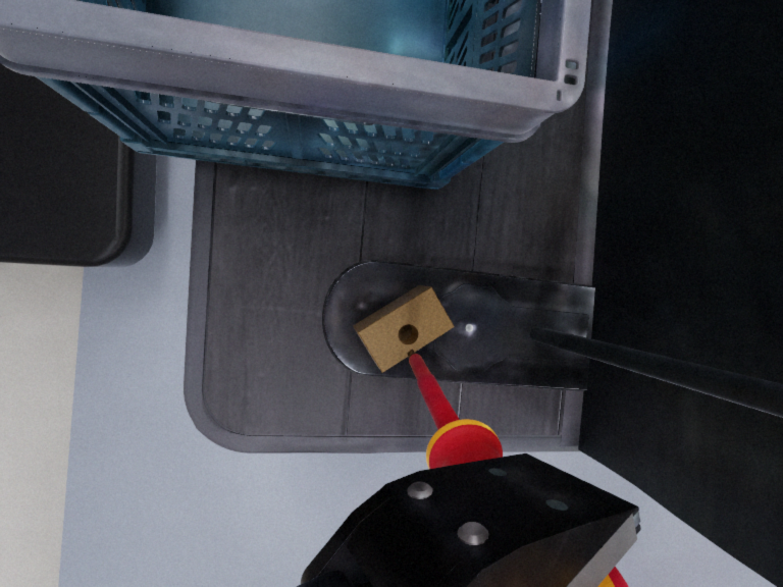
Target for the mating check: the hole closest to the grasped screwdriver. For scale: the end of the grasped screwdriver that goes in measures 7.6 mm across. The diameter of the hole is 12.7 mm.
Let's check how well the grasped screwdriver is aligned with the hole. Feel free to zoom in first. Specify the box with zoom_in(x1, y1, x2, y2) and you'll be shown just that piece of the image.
zoom_in(360, 290, 470, 400)
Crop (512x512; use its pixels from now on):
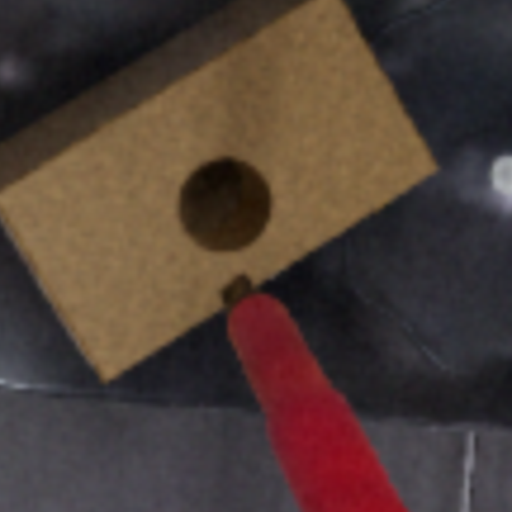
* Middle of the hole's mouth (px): (225, 205)
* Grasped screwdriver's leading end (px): (236, 281)
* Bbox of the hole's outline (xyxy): [177, 158, 272, 252]
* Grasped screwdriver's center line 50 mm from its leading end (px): (313, 439)
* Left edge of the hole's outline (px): (177, 206)
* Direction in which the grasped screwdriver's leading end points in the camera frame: [-0.12, -0.19, 0.97]
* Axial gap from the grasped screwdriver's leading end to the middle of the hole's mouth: 6 mm
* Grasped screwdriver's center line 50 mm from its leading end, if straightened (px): (349, 370)
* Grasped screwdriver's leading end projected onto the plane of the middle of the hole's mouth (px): (224, 273)
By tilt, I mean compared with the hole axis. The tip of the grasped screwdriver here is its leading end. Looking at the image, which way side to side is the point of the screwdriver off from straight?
Right
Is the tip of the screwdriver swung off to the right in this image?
Yes.
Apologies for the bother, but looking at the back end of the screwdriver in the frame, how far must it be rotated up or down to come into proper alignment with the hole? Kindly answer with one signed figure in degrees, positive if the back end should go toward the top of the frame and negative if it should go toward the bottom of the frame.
+8°
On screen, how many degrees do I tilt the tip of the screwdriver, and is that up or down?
8°, down
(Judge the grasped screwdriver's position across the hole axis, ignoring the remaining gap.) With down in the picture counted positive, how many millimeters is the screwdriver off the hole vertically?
9 mm
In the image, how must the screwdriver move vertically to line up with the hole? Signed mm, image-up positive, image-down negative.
+9 mm
